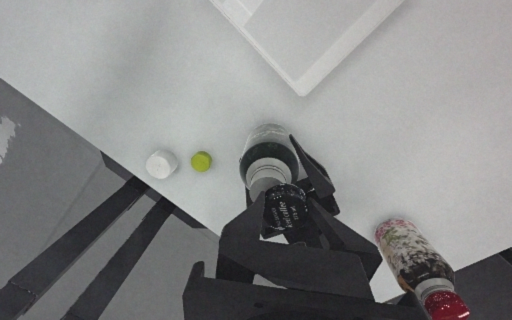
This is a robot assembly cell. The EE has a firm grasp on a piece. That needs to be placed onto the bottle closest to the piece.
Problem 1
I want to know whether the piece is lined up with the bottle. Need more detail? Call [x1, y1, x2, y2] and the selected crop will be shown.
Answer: [230, 130, 360, 260]
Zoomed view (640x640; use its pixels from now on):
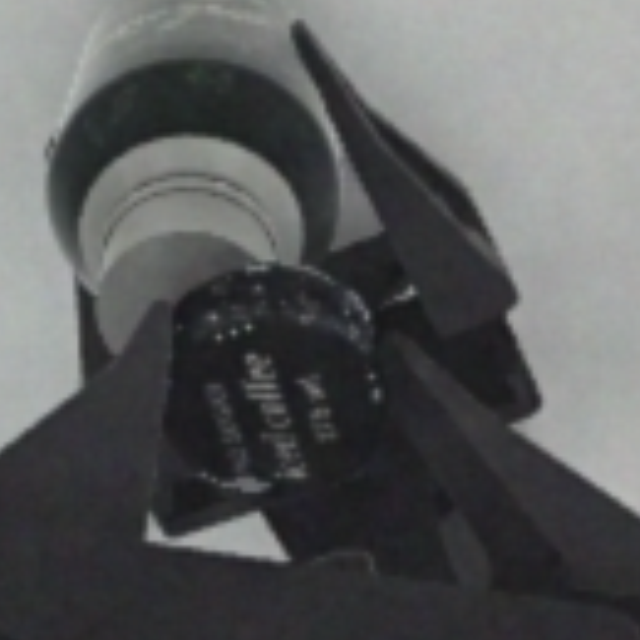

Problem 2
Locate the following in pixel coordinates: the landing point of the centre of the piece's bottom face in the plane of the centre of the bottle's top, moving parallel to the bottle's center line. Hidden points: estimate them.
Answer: (265, 334)

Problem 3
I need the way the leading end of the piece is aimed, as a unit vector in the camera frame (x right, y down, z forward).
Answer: [0.06, -0.45, 0.89]

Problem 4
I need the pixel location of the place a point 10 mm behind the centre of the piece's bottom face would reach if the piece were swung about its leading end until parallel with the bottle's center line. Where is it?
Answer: (268, 381)

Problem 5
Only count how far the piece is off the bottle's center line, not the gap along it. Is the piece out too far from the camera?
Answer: Yes

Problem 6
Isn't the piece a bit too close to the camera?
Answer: No

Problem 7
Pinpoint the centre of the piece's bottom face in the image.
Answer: (266, 347)

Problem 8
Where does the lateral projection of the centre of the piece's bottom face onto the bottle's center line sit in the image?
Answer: (186, 325)

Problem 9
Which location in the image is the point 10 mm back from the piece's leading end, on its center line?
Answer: (269, 383)

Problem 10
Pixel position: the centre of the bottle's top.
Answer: (187, 312)
